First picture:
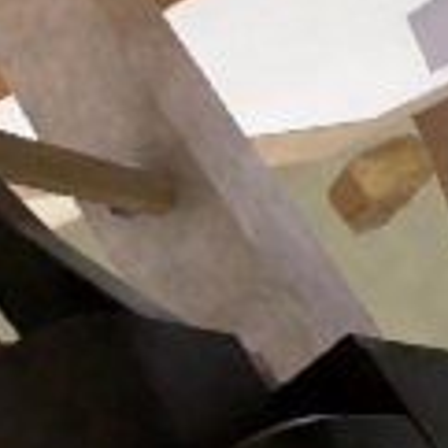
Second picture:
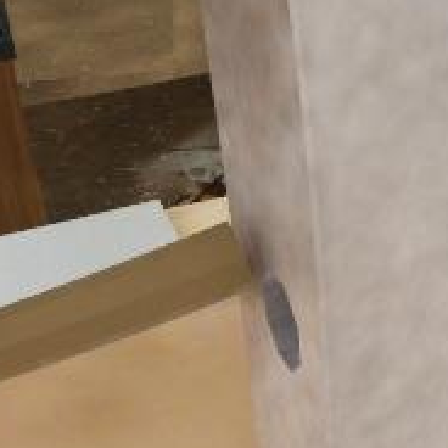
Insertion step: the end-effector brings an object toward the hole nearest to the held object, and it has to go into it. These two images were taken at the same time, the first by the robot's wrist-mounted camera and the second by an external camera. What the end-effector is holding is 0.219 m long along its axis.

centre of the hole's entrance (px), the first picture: [125, 190]
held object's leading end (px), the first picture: [161, 196]
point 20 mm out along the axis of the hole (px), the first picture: [72, 197]
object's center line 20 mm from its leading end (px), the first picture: [105, 182]
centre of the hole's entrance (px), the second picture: [280, 321]
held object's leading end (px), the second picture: [241, 253]
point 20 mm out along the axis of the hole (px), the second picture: [118, 363]
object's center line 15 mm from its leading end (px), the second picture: [129, 298]
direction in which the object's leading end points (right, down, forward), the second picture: [0.93, -0.37, 0.01]
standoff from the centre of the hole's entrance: 1.9 mm
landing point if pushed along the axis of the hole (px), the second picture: [255, 250]
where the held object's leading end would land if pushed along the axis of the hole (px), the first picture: [165, 195]
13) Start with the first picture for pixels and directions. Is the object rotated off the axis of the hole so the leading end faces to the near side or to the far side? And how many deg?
1.0 degrees to the near side
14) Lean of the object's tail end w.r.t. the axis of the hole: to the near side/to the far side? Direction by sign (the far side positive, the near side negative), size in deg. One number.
1.0
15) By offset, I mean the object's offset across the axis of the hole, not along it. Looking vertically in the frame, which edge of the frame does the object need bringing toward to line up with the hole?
The top edge
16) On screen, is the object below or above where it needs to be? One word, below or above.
below
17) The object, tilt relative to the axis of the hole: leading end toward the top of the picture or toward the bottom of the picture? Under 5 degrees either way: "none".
down
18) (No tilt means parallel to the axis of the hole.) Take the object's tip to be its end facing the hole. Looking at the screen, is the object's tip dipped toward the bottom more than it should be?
Yes
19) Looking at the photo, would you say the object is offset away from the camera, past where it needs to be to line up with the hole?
No
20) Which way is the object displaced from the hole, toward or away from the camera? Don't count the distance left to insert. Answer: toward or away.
toward
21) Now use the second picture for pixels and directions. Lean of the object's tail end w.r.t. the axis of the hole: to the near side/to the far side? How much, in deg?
10.1 degrees to the far side
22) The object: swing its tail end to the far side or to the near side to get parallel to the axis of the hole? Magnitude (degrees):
10.1 degrees to the near side
